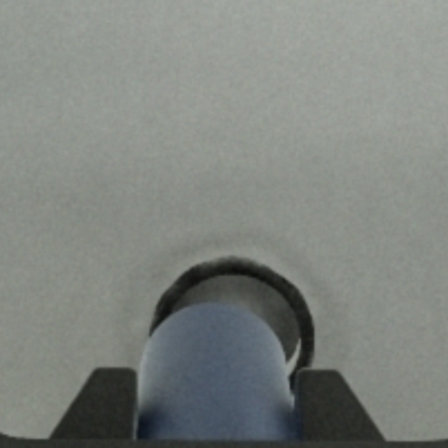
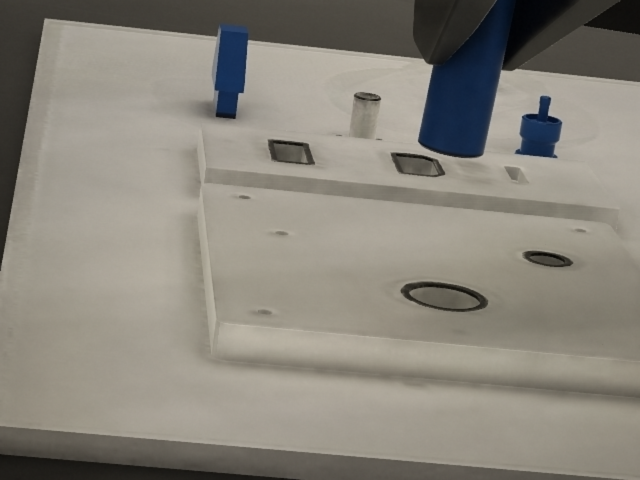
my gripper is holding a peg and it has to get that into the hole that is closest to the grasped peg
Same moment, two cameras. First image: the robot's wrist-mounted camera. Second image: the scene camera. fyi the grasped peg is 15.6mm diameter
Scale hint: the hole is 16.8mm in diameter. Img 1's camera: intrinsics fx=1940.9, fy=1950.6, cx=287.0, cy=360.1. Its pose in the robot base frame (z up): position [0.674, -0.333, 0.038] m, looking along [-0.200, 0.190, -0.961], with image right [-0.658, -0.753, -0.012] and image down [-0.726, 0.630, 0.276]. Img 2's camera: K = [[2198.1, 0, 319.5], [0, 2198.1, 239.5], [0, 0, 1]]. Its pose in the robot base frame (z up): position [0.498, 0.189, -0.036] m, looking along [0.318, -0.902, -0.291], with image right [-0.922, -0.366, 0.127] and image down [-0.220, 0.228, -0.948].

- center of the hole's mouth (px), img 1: (232, 340)
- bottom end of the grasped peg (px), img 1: (213, 371)
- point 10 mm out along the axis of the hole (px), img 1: (229, 363)
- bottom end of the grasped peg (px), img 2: (450, 149)
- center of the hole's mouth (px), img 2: (444, 296)
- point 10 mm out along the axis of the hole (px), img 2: (450, 256)
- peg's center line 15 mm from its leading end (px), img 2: (463, 86)
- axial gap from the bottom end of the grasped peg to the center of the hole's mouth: 34.2 mm
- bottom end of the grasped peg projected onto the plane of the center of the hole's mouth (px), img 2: (429, 287)
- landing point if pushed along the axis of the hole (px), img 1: (227, 293)

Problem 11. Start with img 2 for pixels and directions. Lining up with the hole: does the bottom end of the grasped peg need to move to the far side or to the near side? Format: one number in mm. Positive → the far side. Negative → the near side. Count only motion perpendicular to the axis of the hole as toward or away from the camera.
-4.7

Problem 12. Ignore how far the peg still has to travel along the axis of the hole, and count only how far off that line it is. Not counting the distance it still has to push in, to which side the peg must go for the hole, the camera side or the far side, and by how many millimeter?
To the camera side, 4.7 mm.

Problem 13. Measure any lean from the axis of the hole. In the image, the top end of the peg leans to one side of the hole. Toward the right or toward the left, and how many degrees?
Toward the right, 3.1°

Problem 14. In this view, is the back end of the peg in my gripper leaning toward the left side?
No

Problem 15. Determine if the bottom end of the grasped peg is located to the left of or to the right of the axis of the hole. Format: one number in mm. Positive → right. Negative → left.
-3.8

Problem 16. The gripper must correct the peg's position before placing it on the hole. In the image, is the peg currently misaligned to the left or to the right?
To the left
